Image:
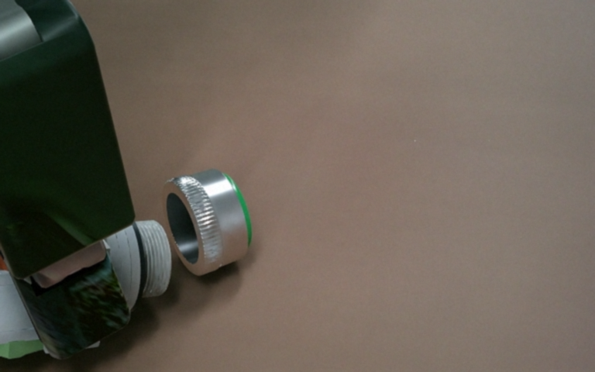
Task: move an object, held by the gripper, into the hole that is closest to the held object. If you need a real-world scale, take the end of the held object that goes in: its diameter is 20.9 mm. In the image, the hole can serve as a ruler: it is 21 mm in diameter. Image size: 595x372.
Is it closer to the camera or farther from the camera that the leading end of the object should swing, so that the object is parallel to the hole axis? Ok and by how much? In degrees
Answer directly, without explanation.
closer, 8°
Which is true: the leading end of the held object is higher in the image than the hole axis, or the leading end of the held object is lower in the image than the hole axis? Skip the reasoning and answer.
lower
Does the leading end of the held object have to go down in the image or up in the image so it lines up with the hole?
up
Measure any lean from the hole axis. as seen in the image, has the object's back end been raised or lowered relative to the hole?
it's been raised.
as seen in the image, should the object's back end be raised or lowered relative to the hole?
it should be lowered.
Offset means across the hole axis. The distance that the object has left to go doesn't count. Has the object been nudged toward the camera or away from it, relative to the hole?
Toward it
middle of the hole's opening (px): (182, 228)
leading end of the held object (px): (156, 257)
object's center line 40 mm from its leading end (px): (12, 271)
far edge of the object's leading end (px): (141, 261)
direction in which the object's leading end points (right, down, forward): [0.86, -0.05, 0.51]
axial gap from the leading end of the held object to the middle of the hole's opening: 11.2 mm
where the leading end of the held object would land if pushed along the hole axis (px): (192, 245)
